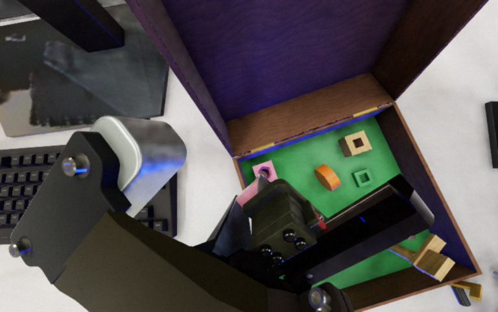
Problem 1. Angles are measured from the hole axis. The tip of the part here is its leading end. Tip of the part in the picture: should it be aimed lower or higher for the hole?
lower
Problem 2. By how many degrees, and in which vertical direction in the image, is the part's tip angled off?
19° up
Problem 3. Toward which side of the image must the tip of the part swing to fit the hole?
Left
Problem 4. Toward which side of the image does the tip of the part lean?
Right
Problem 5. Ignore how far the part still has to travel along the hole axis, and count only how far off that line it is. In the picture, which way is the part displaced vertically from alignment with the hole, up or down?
Down
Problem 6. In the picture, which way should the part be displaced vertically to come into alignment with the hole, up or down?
Up
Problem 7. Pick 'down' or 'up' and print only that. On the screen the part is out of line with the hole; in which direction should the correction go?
up
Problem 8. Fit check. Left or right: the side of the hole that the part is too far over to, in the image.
Left
